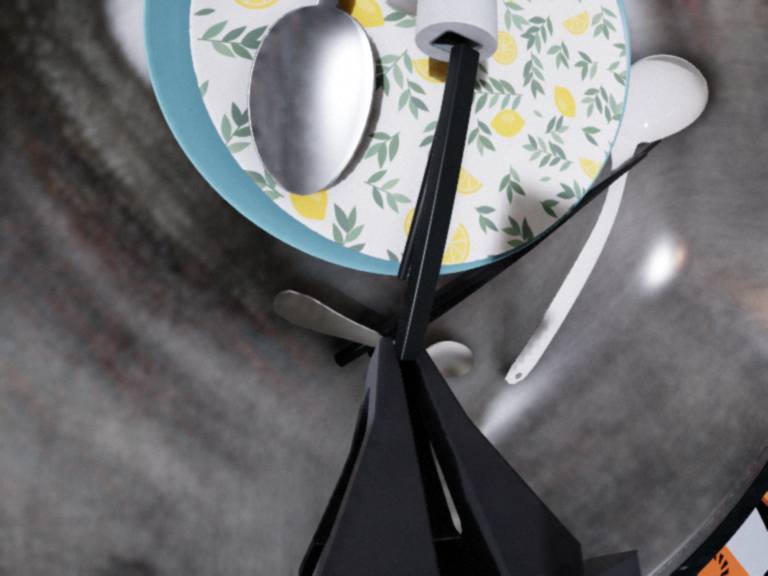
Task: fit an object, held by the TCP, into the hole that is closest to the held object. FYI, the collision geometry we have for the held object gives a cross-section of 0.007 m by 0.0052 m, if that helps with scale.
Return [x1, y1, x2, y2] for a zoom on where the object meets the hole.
[380, 0, 510, 130]
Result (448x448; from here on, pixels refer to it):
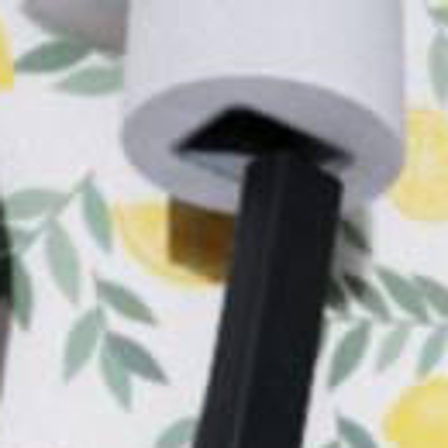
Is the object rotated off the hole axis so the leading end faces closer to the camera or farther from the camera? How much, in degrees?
Closer, 4°
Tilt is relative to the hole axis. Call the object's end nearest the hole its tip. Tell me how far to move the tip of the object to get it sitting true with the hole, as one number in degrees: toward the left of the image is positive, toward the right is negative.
6°
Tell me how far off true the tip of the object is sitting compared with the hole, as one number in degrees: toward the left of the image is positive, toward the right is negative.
-6°
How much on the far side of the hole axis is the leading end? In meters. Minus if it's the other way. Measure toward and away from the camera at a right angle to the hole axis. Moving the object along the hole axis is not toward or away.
-0.0001
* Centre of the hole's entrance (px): (262, 153)
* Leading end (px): (296, 168)
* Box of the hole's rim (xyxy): [170, 104, 355, 197]
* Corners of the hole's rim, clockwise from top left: (170, 151), (237, 104), (355, 158), (283, 197)
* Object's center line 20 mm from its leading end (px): (259, 385)
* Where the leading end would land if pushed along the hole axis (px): (296, 155)
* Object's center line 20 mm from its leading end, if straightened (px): (286, 384)
